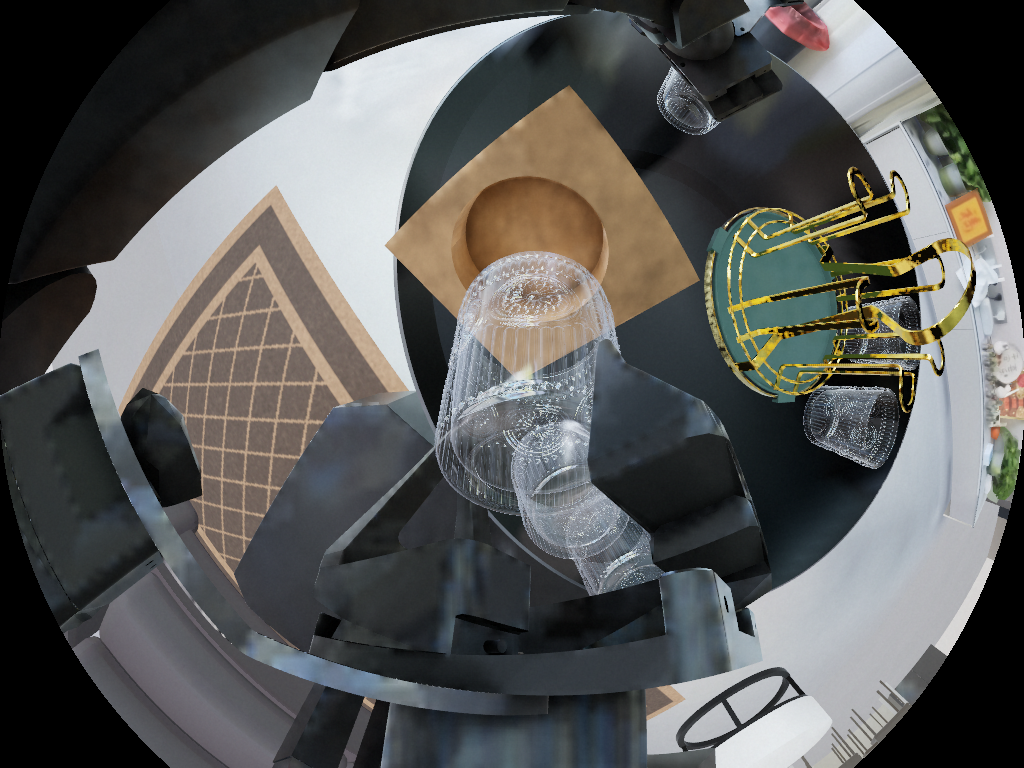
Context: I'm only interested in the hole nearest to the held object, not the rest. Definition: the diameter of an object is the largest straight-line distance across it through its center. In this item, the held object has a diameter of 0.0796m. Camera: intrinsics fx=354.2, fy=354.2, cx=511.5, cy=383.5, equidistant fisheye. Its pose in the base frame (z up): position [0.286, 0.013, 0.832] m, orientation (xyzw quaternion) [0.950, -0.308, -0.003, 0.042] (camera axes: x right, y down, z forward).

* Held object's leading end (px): (535, 320)
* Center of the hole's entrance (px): (528, 254)
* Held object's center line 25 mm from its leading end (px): (535, 346)
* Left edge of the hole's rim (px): (451, 240)
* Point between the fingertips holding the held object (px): (531, 398)
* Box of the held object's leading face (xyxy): [462, 250, 608, 377]
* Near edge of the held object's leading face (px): (551, 251)
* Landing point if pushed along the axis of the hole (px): (536, 313)
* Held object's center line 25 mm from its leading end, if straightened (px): (530, 346)
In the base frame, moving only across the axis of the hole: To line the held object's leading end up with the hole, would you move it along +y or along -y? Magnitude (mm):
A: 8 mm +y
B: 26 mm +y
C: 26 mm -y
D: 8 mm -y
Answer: B
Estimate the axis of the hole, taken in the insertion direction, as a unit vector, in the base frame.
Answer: [0.47, 0.38, -0.80]
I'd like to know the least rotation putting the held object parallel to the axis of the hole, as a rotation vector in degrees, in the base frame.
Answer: [-3, -3, -3]
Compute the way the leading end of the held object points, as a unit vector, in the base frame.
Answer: [0.40, 0.44, -0.81]
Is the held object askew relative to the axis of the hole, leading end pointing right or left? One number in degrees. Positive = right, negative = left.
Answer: -5
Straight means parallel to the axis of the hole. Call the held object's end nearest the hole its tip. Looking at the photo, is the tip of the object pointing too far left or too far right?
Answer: It's pointing too far left.
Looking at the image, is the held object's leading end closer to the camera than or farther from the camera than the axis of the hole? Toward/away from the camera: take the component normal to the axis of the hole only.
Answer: Farther
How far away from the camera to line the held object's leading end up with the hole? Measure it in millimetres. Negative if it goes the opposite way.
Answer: -33
